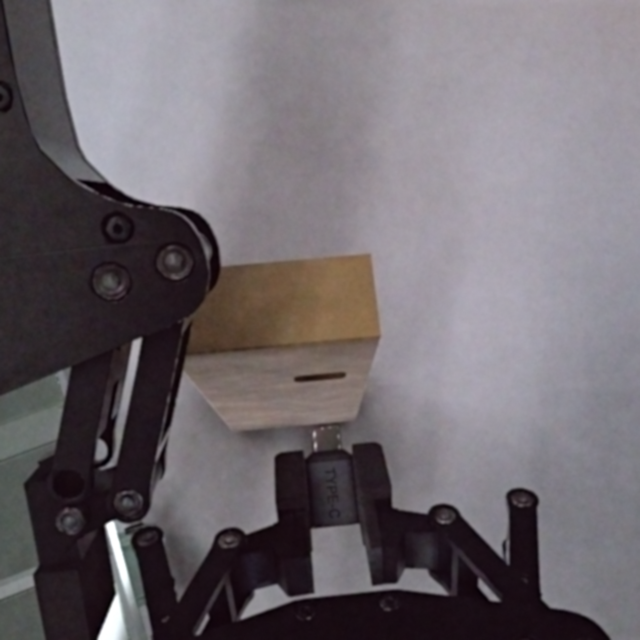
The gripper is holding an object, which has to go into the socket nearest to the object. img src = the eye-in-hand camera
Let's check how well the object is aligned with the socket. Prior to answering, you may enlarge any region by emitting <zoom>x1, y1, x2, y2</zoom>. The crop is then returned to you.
<zoom>170, 340, 430, 600</zoom>
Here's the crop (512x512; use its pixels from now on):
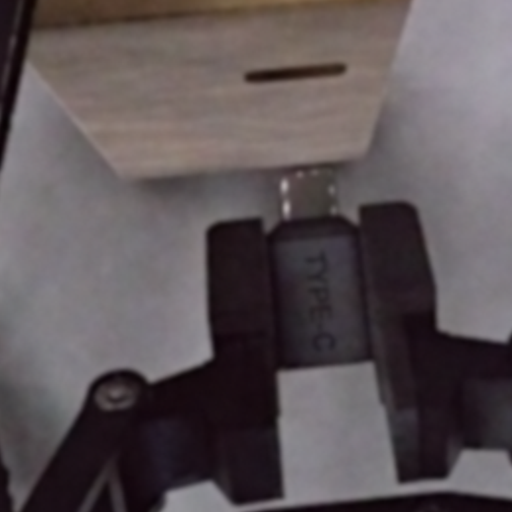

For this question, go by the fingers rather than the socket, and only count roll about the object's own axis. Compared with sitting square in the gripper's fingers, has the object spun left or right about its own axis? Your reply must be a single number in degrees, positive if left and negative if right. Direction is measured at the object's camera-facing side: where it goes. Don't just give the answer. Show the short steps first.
Across its leading end, its midline runs from (275, 175) to (335, 169)
Square in the fingers, that would run from (275, 175) to (335, 169)
So it's rolled about 0°
So: 0

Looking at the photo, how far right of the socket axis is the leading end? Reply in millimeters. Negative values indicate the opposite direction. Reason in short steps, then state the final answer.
Leading end at (305, 172), socket at (295, 73)
Gap along the axis ≈ 13.6 mm
Pushed straight in, it lands at (296, 77)
Its miss has a component of 0.8 px right
Scale that way ≈ 7.08 px/mm
Offset = 0.8 / 7.08 = 0.1 mm
So: 0.1

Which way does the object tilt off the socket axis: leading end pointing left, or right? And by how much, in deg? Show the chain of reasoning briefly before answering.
Leading end at (305, 172)
20 mm back along its center line: (321, 320)
If it were straight, that would be at (319, 321)
The difference has a component of 1.7 px right
At about 7.47 px/mm, that's 1.7 / 7.47 = 0.2 mm
Its rear end leans asin(0.2 / 20) = 1° that way, so its leading end points left
So: left, 1°

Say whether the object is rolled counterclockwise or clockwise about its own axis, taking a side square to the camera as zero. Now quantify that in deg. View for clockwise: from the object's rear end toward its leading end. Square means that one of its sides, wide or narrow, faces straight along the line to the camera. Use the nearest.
clockwise, 1°
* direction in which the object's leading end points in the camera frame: [-0.10, -0.93, 0.35]
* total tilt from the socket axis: 3°
